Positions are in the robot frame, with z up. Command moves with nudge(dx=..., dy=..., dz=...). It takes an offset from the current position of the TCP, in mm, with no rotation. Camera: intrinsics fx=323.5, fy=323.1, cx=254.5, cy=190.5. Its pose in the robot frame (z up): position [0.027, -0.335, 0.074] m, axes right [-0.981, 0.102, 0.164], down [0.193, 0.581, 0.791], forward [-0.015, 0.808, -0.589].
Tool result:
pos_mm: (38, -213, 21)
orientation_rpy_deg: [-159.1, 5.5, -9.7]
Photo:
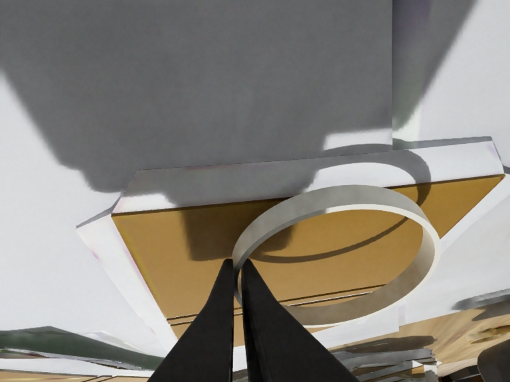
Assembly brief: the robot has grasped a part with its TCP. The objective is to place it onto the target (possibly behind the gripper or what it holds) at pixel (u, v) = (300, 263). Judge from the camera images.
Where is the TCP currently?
(38, -213, 21)
